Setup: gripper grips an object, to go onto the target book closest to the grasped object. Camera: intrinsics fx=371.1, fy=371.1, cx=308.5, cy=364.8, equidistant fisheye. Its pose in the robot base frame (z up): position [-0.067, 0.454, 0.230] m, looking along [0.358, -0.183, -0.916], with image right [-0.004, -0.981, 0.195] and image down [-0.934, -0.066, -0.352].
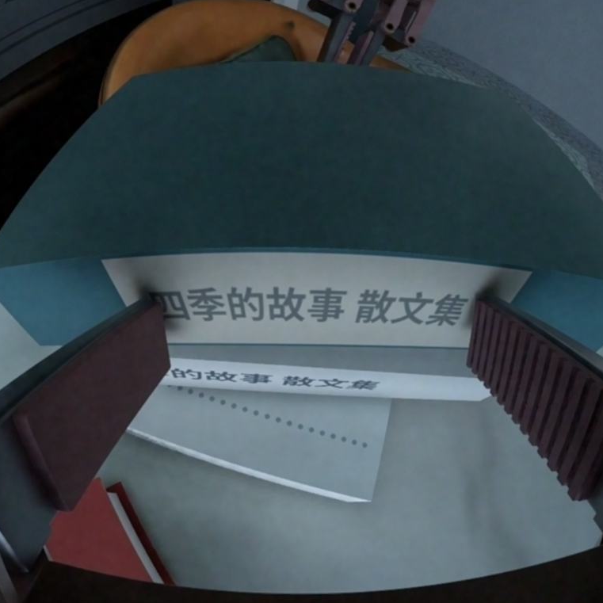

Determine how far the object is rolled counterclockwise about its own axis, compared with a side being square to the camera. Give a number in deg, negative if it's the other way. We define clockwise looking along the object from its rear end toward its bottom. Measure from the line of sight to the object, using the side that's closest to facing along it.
6

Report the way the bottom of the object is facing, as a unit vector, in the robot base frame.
[-0.12, -0.15, -0.98]

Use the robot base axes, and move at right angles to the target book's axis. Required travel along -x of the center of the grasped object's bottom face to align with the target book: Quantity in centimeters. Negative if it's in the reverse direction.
-1.2

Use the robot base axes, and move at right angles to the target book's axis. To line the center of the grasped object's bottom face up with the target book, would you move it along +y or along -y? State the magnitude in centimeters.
0.2 cm -y

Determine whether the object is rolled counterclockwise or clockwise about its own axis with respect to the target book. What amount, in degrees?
1 degree clockwise

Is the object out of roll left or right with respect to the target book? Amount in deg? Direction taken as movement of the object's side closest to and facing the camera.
1 degree left

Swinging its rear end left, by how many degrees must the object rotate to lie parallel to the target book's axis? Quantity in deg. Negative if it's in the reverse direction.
-10

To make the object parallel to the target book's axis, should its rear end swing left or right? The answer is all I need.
right

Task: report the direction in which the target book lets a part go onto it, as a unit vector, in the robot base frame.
[0.00, 0.00, -1.00]

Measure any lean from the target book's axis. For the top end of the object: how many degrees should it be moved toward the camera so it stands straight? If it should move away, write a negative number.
+5°

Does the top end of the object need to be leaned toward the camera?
Yes

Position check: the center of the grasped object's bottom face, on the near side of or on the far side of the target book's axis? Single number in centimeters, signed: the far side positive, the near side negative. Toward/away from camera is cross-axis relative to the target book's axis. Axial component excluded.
-1.2

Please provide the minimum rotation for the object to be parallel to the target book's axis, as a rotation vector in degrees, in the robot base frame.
[9, -7, 0]

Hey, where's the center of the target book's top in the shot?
[313, 232]

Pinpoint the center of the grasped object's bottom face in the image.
[327, 198]

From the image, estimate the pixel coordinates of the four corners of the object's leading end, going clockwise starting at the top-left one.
[146, 135], [487, 149], [593, 354], [40, 345]

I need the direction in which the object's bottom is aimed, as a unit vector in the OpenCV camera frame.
[-0.04, 0.47, 0.88]

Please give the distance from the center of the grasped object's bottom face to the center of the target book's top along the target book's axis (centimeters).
3.7

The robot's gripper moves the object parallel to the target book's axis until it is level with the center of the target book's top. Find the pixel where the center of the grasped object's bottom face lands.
[310, 248]

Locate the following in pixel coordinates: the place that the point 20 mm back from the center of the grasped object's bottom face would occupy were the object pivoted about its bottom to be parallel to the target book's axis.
[338, 164]
